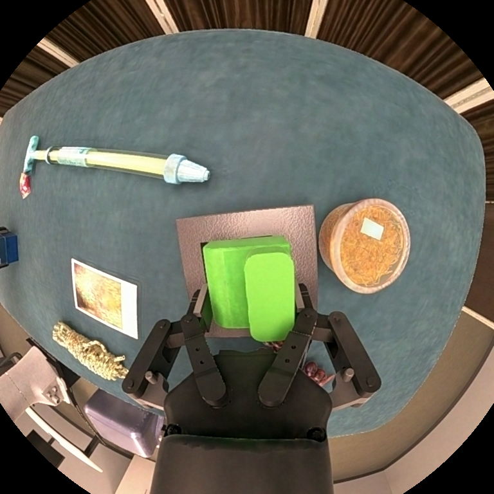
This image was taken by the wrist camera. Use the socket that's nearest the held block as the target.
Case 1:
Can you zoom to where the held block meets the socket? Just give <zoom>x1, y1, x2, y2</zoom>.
<zoom>150, 160, 330, 340</zoom>
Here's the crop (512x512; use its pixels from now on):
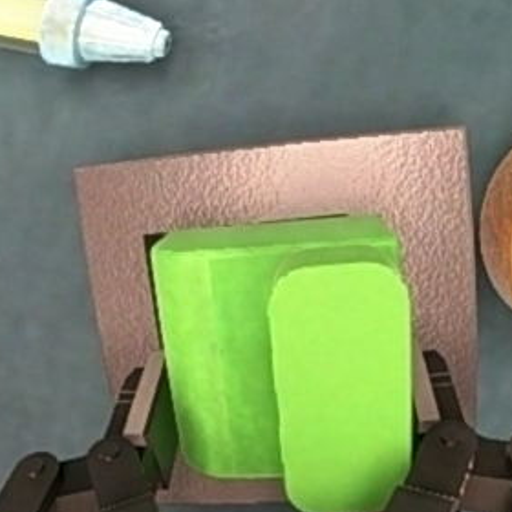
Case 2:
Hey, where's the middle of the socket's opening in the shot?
(255,325)
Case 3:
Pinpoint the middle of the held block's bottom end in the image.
(284,323)
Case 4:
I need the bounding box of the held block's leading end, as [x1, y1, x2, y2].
[171, 213, 389, 417]
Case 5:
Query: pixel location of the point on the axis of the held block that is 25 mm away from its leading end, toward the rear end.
(279,353)
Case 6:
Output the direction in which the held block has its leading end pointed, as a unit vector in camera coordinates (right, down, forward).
[0.06, -0.19, 0.98]
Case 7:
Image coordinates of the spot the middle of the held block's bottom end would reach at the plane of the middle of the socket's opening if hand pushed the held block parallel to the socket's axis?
(284,318)
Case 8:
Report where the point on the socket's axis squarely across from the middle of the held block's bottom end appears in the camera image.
(253,329)
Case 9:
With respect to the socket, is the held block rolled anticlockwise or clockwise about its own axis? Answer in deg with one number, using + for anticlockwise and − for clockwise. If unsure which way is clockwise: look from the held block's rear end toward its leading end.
-1
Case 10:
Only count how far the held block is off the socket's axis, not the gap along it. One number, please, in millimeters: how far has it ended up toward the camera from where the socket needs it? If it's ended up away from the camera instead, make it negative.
+5 mm
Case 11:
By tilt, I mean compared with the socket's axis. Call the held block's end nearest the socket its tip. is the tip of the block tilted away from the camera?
no
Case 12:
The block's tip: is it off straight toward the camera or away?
Toward, by 2°.
